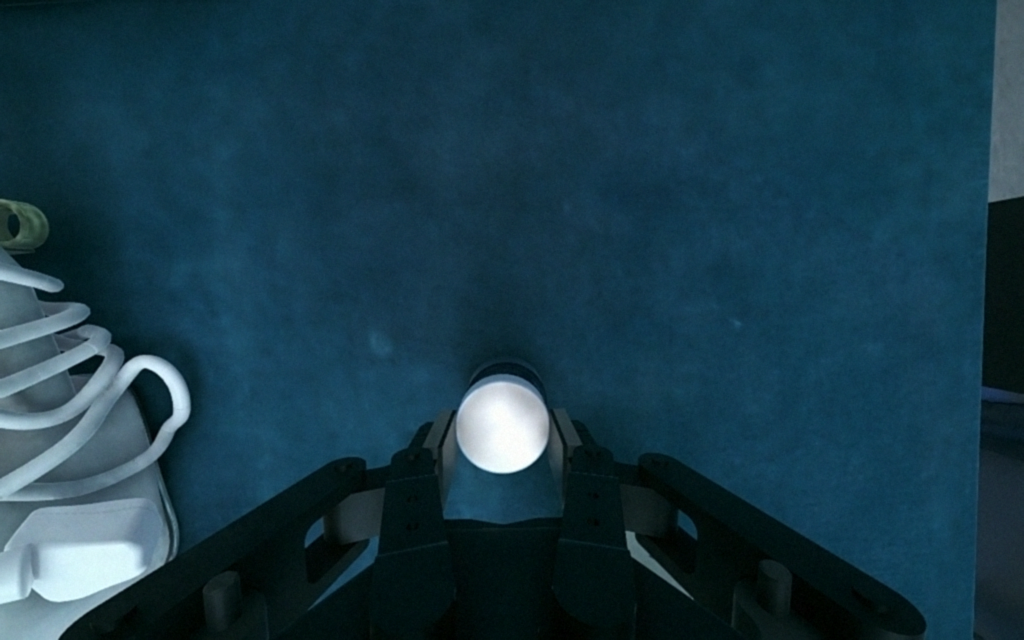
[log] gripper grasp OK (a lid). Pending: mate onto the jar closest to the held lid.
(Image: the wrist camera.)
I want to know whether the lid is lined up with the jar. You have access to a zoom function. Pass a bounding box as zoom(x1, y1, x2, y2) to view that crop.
zoom(460, 350, 600, 490)
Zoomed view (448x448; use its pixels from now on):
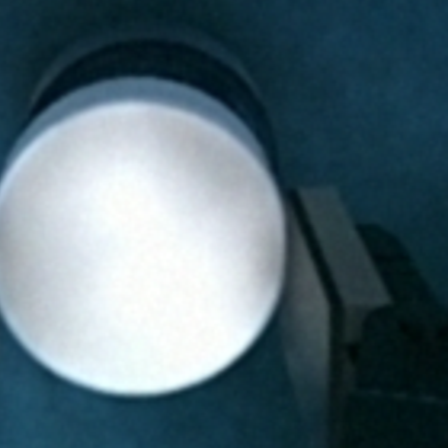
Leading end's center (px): (137, 216)
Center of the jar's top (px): (149, 192)
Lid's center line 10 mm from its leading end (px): (137, 243)
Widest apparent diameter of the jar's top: 244 px
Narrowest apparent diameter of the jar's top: 234 px
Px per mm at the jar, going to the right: 6.7
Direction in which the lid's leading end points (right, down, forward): [-0.02, -0.08, 1.00]
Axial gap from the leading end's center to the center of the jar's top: 9 mm
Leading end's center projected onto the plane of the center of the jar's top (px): (136, 195)
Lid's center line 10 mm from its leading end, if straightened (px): (138, 243)
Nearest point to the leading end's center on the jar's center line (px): (151, 214)
